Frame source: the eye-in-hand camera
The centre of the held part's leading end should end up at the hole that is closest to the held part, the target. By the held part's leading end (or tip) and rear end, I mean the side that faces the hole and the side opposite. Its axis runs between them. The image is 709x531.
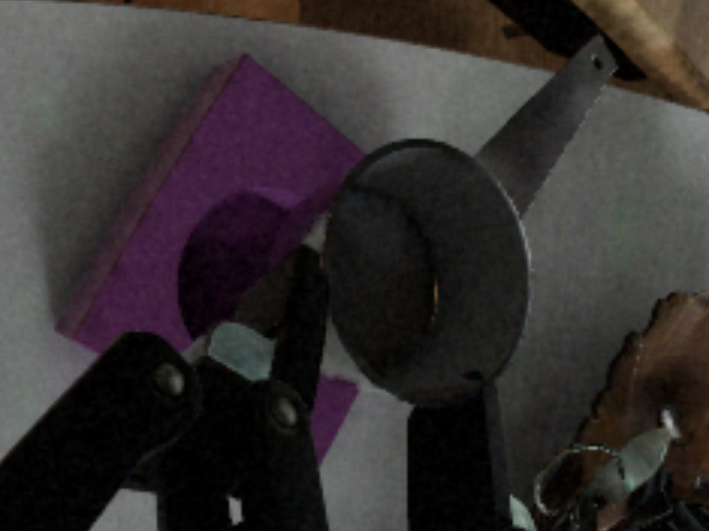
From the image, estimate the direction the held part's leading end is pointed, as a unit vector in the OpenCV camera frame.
[-0.55, 0.04, 0.84]
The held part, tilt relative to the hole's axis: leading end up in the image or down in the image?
down
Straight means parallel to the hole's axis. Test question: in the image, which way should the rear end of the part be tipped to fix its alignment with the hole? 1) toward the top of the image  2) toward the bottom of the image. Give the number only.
2
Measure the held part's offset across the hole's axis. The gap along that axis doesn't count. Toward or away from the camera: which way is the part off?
Away from the camera
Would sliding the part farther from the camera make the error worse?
Yes
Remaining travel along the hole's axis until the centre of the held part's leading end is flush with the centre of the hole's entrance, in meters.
0.0373 m
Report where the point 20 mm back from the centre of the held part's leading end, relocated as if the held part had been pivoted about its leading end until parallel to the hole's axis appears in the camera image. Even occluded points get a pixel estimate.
[409, 290]
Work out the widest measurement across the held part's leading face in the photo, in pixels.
202
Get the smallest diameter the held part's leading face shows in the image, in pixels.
168
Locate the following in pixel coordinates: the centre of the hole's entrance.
[265, 282]
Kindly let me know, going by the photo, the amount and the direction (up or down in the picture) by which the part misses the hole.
Up, 2.2 mm
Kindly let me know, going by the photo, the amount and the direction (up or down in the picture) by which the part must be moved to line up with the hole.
Down, 2.2 mm
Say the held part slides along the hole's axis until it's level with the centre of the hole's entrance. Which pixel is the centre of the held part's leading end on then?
[279, 276]
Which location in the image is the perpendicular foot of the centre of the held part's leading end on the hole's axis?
[340, 292]
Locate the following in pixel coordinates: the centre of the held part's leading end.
[356, 284]
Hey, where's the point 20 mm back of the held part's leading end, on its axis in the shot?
[407, 276]
